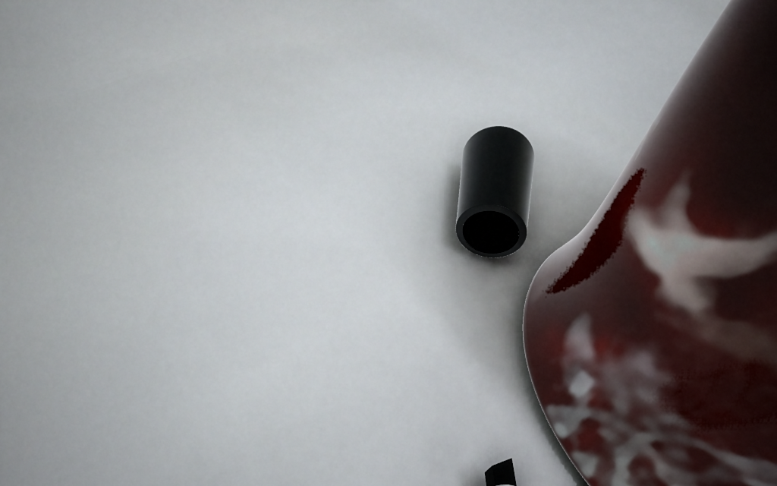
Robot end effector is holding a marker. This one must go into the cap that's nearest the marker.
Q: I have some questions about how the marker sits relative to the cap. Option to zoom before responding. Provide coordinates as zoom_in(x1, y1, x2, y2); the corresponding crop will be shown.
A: zoom_in(310, 76, 720, 486)
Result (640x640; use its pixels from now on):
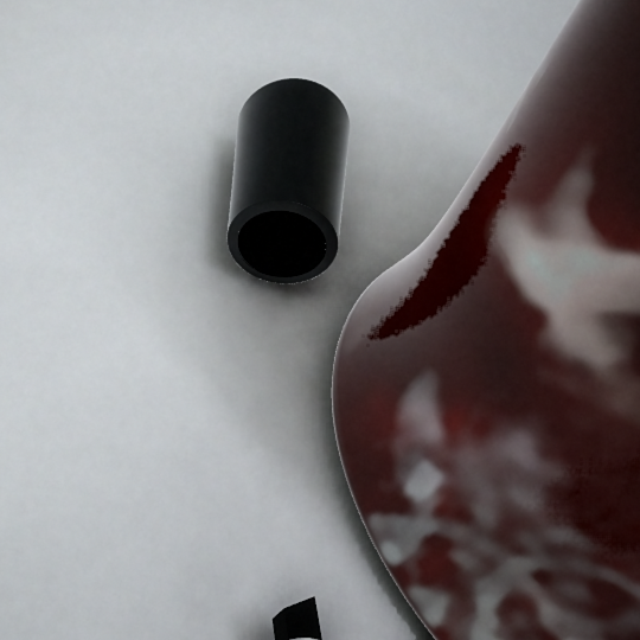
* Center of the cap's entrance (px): [281, 244]
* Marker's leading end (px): [296, 599]
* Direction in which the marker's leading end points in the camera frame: [-0.01, -0.69, 0.73]
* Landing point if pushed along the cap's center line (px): [318, 258]
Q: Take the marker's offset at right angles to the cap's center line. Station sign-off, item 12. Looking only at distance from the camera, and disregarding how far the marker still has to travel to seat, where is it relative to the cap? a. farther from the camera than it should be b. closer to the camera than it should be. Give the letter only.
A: a
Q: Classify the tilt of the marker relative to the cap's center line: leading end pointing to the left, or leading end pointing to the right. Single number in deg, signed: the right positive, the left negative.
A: -12
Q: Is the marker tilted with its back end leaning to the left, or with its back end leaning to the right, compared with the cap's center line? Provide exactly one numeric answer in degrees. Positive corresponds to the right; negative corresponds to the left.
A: +12
